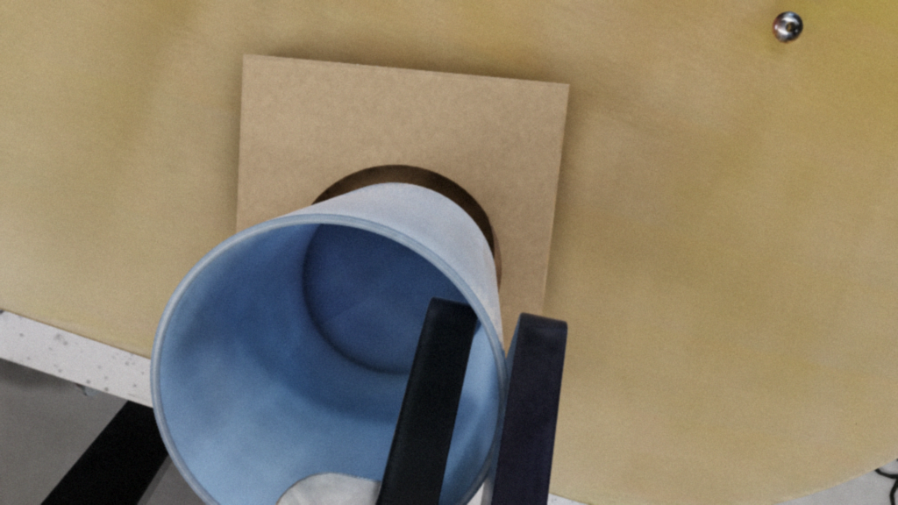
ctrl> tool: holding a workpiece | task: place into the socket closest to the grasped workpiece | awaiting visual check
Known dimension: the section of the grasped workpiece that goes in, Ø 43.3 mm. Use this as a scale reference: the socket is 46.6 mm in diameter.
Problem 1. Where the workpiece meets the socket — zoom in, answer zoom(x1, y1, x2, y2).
zoom(200, 45, 660, 505)
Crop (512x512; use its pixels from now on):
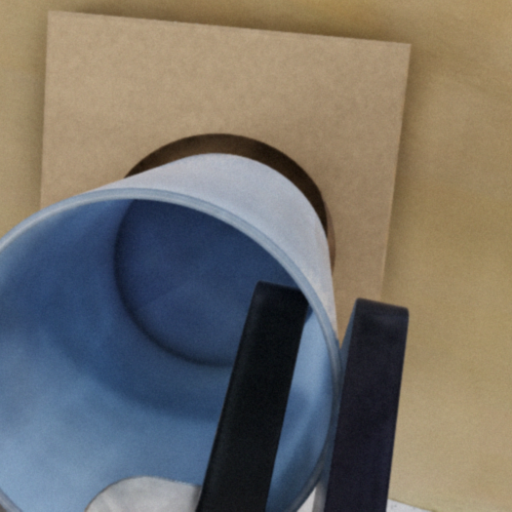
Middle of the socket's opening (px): (218, 251)
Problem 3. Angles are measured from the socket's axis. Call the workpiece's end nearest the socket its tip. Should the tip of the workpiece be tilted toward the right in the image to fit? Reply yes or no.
no
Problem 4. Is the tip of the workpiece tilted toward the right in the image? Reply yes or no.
yes
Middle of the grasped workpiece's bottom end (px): (219, 262)
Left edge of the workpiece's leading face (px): (110, 260)
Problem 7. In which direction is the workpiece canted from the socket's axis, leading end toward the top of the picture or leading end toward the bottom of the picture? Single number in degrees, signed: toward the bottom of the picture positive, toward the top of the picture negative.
1
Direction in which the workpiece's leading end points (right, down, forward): [0.09, -0.20, 0.98]
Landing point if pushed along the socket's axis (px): (219, 251)
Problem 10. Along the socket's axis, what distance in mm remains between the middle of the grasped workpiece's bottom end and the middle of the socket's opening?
Can't tell exactly from nearly end-on: probably 0 to 18 mm. A side view would help.
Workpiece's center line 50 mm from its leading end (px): (164, 348)
